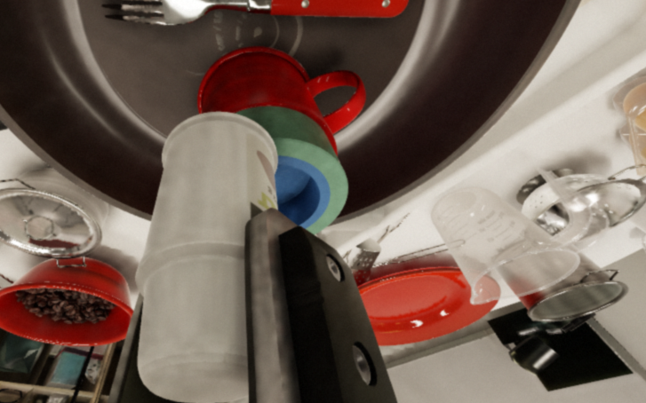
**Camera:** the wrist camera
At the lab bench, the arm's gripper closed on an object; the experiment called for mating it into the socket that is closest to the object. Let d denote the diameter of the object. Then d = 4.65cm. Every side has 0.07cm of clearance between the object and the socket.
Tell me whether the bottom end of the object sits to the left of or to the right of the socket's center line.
Left
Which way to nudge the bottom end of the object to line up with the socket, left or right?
Right
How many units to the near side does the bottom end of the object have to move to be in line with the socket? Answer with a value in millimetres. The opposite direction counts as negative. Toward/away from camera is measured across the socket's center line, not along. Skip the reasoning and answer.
-28.5
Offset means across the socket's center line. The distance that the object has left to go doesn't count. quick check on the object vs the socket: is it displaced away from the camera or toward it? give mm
toward the camera, 28.5 mm
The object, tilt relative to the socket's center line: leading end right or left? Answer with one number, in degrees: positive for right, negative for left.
+0.2
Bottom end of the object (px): (220, 160)
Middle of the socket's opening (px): (269, 202)
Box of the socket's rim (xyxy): [219, 164, 319, 233]
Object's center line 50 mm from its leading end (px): (212, 282)
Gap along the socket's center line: 1.2 mm
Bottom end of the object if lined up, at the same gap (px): (269, 204)
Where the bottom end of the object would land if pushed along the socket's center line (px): (220, 158)
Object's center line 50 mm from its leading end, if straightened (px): (213, 282)
